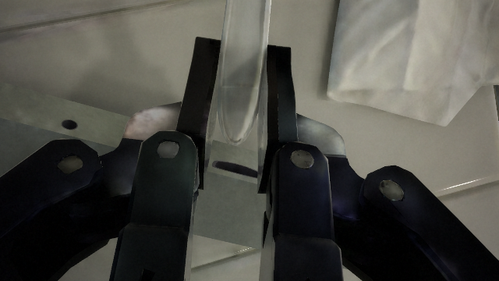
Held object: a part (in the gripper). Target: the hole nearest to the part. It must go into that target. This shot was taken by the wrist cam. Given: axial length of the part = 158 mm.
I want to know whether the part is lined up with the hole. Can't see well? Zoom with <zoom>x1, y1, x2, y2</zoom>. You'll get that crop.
<zoom>170, 0, 370, 200</zoom>
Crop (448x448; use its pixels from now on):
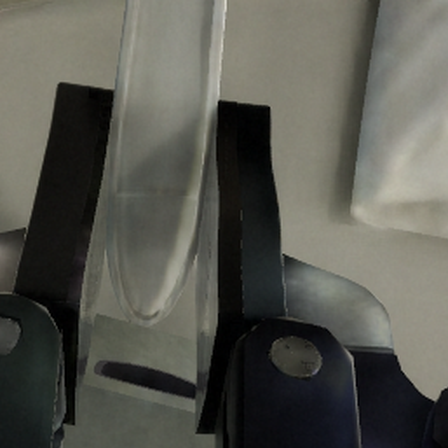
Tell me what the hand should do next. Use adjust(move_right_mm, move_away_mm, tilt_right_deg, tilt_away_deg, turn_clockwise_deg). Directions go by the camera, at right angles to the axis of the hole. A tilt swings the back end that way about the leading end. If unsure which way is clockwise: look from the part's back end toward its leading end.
adjust(4.2, -1.1, 13, 5, 0)
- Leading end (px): (144, 322)
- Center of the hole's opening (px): (150, 378)
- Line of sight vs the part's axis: 49 degrees
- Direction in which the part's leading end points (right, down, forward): [-0.10, 0.75, 0.65]
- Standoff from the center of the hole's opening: 8 mm
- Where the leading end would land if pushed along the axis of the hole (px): (126, 362)
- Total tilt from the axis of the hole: 14 degrees
